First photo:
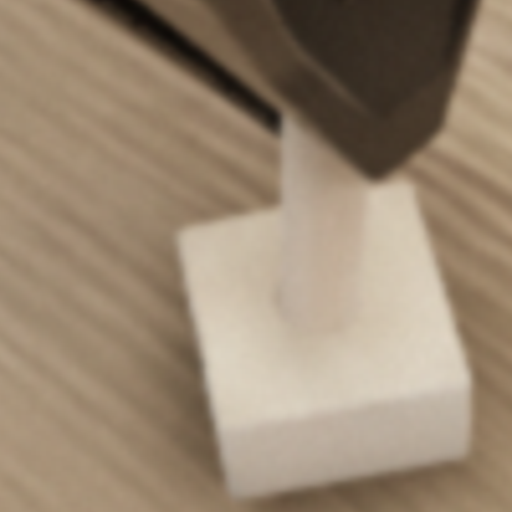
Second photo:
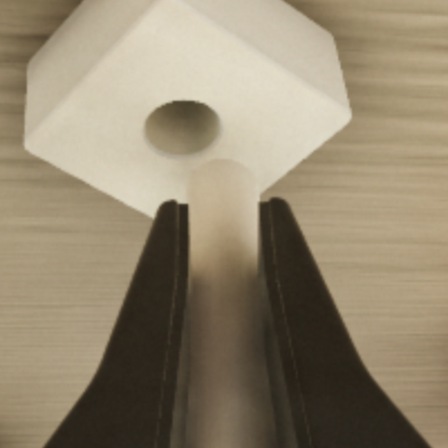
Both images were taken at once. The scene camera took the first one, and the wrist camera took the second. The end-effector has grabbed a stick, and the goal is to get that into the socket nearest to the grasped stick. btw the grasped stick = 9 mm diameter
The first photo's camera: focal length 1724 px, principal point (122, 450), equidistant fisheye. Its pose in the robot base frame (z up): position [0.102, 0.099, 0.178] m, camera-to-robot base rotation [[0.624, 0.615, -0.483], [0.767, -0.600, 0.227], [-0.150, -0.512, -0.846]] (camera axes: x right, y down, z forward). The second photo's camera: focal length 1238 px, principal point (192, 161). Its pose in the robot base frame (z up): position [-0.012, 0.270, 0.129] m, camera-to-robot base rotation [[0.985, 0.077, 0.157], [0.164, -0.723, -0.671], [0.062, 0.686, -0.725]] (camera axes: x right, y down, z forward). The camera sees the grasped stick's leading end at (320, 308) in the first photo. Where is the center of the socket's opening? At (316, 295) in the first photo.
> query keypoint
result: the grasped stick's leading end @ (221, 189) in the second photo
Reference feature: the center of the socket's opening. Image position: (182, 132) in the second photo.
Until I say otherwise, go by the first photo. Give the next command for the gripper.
Tilt the stick's tail end 6° to the left and 11° toward the viewer, pivoting on its leading end. Shift the stick 6 mm away from the viewer. Then guide it straight in.
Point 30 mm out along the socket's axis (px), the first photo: (298, 121)
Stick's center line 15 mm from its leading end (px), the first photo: (324, 202)
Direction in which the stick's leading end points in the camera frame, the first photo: [0.05, 0.68, 0.74]
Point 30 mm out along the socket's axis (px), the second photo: (199, 324)
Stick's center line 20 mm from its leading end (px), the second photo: (225, 289)
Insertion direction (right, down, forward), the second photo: [-0.06, -0.69, 0.72]
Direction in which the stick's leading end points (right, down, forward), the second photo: [0.00, -0.52, 0.85]
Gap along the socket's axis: 6 mm
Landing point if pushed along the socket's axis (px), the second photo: (217, 156)
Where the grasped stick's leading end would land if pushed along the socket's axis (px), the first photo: (323, 338)
